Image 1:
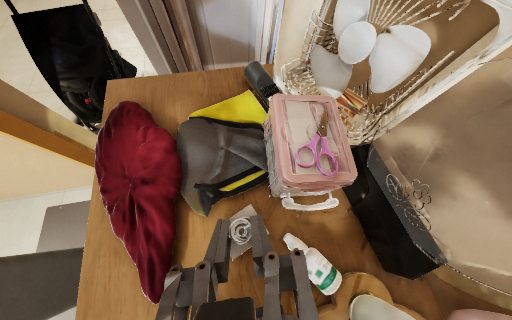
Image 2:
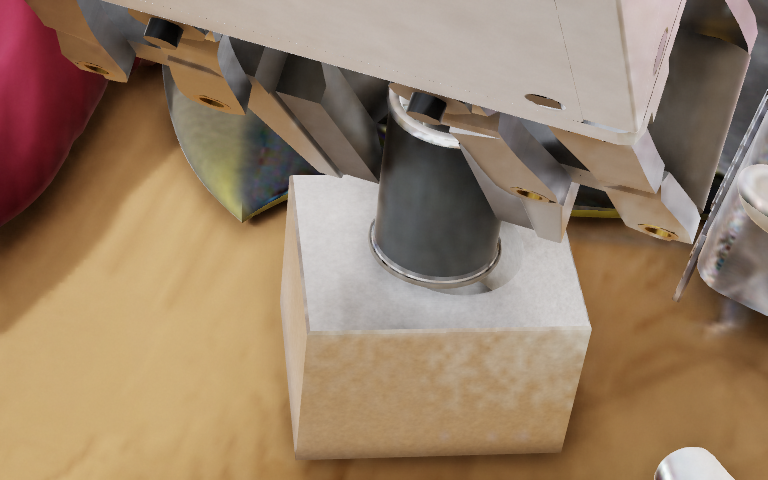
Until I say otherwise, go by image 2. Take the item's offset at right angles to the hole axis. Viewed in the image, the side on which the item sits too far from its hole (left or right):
Left
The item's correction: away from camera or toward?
Away from the camera.
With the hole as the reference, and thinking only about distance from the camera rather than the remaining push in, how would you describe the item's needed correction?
Further from the camera
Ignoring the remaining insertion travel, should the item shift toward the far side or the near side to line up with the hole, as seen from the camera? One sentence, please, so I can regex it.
It should shift toward the far side.
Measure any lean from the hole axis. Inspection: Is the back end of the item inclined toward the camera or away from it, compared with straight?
The back end is inclined 3° away from the camera.
